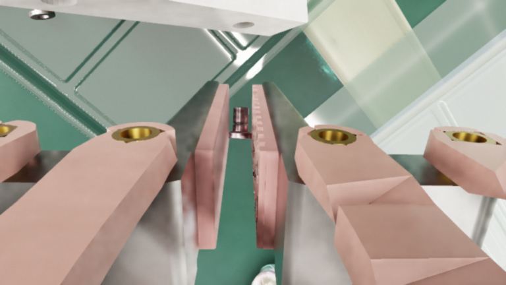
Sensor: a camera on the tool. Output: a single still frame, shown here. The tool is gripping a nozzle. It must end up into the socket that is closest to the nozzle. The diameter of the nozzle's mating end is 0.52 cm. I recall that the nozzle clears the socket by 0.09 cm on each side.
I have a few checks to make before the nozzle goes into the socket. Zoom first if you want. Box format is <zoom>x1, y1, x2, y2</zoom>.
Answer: <zoom>150, 0, 330, 180</zoom>
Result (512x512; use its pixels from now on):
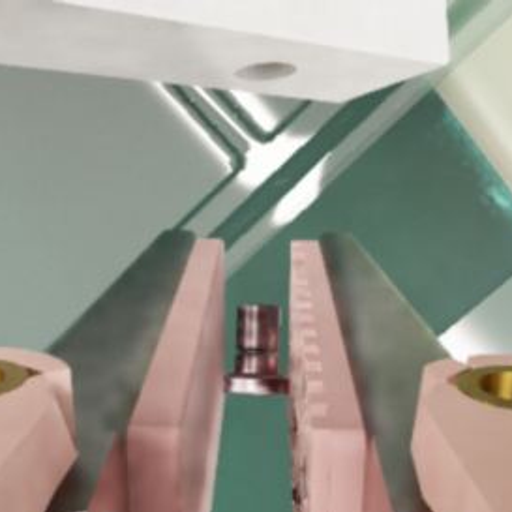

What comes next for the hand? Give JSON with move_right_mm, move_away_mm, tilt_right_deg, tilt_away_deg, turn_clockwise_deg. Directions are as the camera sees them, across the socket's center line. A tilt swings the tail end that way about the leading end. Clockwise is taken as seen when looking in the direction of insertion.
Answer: {"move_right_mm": 3.0, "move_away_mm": -3.3, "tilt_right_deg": 7, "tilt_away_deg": 5, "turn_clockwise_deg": 0}

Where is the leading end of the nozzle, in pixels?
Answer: [259, 306]

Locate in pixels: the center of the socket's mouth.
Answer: [265, 71]

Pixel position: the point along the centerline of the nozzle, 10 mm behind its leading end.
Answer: [256, 391]

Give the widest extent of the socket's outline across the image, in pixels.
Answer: 63 px

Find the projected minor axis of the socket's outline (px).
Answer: 17 px

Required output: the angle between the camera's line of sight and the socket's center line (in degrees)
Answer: 75 degrees

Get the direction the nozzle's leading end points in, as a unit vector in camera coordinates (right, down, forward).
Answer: [0.03, -1.00, 0.00]

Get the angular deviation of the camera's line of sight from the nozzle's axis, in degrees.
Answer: 84 degrees

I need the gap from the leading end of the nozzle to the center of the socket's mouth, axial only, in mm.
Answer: 25.8 mm

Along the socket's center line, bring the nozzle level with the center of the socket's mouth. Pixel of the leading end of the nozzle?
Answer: [239, 81]

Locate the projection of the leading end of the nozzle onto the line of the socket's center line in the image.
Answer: [285, 303]
